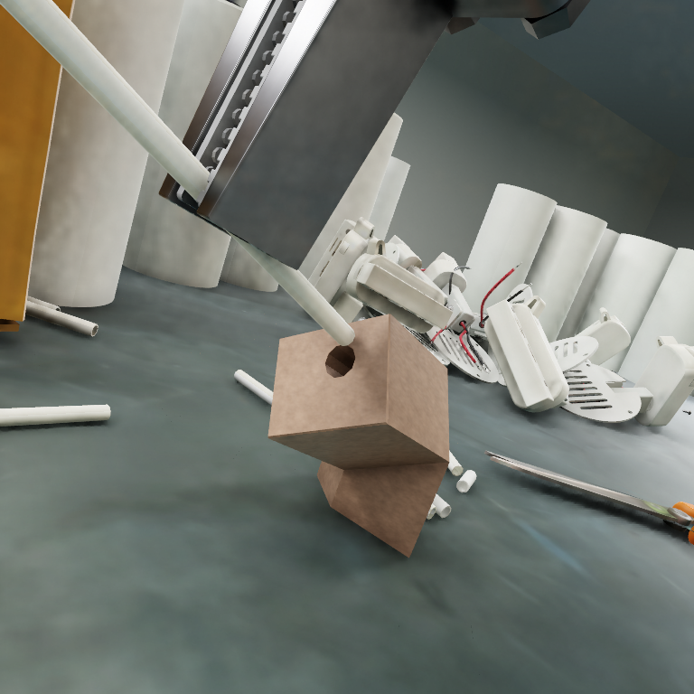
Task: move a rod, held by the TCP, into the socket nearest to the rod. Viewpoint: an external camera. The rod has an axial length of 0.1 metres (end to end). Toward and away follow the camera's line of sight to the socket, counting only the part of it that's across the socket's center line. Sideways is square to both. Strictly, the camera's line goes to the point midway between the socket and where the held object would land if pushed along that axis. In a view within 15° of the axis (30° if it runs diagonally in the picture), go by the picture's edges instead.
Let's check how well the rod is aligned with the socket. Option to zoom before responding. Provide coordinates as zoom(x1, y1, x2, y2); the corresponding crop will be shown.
zoom(280, 250, 410, 380)
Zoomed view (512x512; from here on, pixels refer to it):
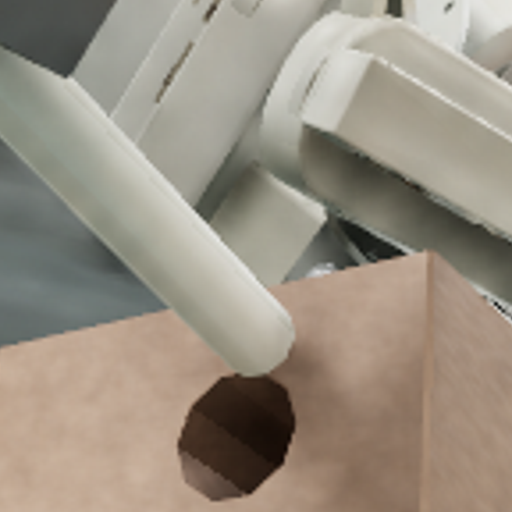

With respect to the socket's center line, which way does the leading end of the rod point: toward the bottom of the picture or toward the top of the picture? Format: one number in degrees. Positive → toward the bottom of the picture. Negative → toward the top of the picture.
5

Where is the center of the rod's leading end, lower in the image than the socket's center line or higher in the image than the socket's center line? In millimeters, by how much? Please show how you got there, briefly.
Leading end at (259,342), socket at (235,435)
Gap along the axis ≈ 2.6 mm
Pushed straight in, it lands at (279,357)
Its miss has a component of 88.2 px toward the top of the picture
Scale that way ≈ 14.75 px/mm
Offset = 88.2 / 14.75 = 6.0 mm
Final answer: 6.0 mm higher

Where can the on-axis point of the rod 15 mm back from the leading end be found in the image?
(149,226)

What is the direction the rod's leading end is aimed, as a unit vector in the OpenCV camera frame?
[0.45, 0.46, 0.76]

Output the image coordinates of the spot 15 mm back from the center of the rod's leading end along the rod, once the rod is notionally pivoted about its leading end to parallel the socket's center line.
(134,244)

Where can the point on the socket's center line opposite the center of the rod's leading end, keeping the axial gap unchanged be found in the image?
(214,420)
